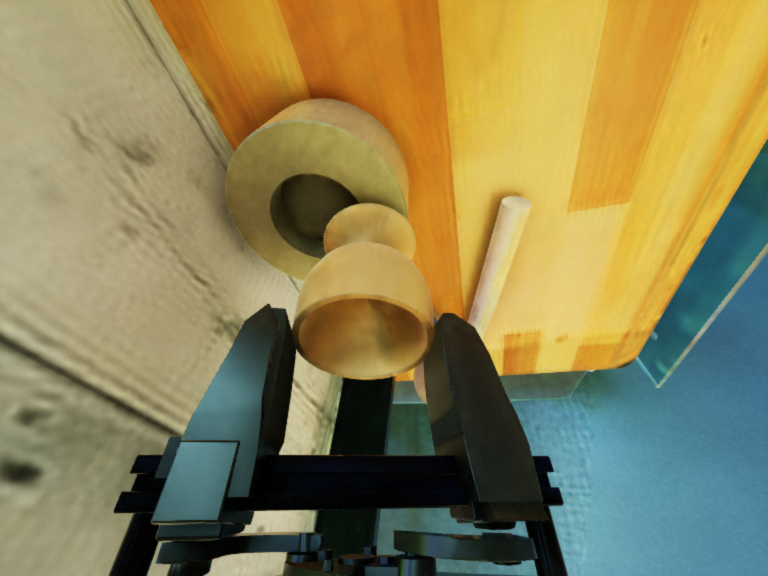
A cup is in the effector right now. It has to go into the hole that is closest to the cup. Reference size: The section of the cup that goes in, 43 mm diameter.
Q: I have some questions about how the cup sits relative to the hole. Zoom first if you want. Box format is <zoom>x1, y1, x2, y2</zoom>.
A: <zoom>200, 100, 520, 420</zoom>
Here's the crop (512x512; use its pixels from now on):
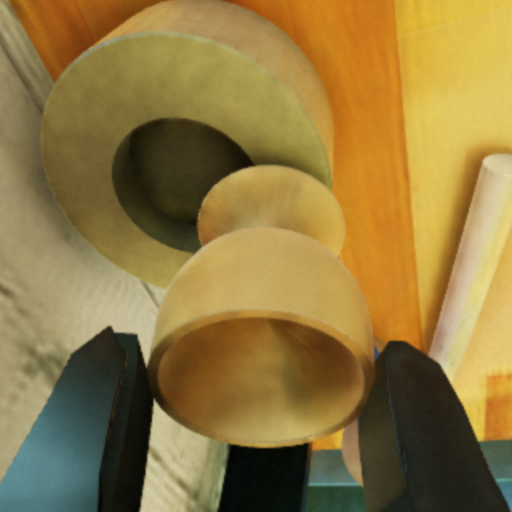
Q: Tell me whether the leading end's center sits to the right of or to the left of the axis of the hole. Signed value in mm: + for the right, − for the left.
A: 26.1
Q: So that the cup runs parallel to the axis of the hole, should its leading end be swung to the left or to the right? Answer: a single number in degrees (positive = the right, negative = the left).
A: 4
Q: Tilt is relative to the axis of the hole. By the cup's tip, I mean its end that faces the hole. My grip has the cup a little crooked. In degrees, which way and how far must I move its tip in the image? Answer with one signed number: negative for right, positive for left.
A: -4°
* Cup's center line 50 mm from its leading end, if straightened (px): (247, 361)
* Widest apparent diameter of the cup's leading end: 145 px
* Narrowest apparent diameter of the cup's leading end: 120 px
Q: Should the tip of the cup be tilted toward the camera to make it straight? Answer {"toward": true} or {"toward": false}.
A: {"toward": true}
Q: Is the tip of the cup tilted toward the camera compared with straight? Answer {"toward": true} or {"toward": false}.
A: {"toward": false}
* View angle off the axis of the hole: 34°
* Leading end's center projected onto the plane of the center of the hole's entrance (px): (273, 224)
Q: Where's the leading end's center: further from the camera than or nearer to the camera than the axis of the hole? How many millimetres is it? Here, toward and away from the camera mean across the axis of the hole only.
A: Further, 0.6 mm
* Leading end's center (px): (272, 229)
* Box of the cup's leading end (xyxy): [199, 162, 344, 283]
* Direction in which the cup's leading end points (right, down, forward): [0.00, -0.68, 0.73]
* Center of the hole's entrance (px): (188, 193)
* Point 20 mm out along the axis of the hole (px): (170, 233)
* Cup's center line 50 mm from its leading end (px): (263, 360)
